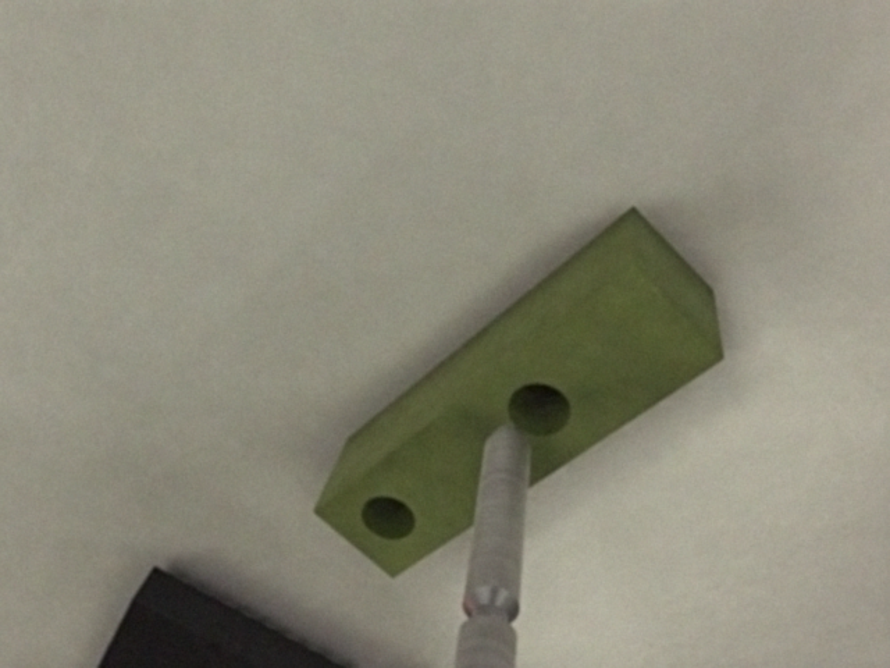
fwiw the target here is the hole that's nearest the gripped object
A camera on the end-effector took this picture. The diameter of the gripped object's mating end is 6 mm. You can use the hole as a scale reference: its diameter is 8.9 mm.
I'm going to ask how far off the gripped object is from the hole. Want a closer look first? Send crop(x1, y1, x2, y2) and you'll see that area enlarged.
crop(400, 300, 720, 620)
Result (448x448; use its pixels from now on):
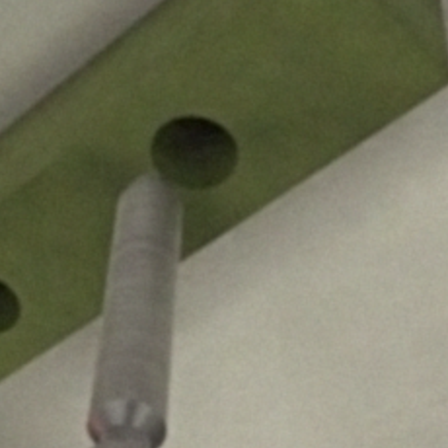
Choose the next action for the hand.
Swing the gripped object's tail end 3.8° left, pivoting on its leading end. Shift the gripped object 3 mm right. Then guide it straight in.
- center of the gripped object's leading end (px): x=152, y=186
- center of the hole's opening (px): x=194, y=153
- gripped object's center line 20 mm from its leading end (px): x=137, y=331
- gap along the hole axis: 7 mm
